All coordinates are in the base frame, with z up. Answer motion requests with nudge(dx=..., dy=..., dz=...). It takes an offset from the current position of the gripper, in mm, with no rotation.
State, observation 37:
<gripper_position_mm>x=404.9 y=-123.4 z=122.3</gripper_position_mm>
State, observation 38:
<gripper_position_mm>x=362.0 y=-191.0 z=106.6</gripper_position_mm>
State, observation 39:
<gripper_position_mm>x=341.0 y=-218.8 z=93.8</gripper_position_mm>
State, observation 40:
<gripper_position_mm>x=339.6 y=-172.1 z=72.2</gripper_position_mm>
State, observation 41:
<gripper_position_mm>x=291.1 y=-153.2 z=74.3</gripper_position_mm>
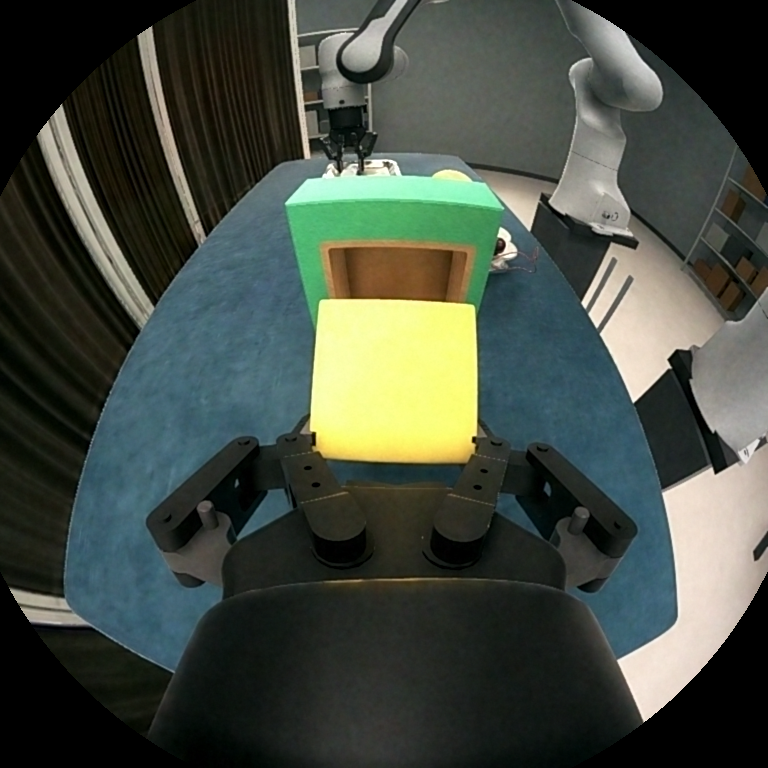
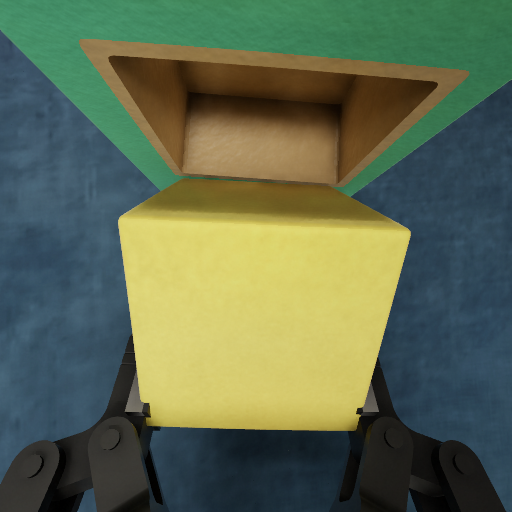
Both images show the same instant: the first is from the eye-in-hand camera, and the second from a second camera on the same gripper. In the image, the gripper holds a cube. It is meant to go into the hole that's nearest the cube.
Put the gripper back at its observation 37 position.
nudge(dx=113.8, dy=29.8, dz=48.0)
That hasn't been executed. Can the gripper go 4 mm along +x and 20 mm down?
nudge(dx=4.0, dy=0.0, dz=-20.0)
